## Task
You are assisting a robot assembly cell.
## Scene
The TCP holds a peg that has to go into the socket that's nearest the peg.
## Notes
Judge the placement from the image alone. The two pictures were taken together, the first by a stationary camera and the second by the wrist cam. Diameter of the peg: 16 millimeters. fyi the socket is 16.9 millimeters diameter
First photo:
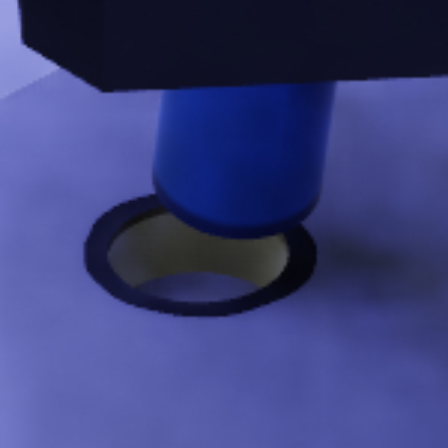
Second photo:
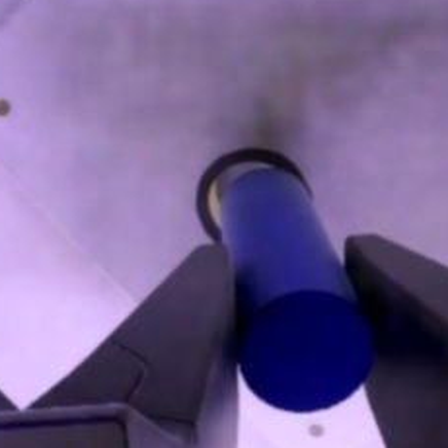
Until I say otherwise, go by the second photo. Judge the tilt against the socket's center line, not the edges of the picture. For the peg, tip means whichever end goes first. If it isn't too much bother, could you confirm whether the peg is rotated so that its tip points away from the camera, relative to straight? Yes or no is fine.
Yes
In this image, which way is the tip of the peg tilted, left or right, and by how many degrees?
Left, 11 degrees
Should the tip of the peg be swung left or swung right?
It should be swung right.
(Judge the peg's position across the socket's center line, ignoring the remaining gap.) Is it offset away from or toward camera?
Toward
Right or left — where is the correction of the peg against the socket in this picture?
Left
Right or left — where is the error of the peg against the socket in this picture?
Right
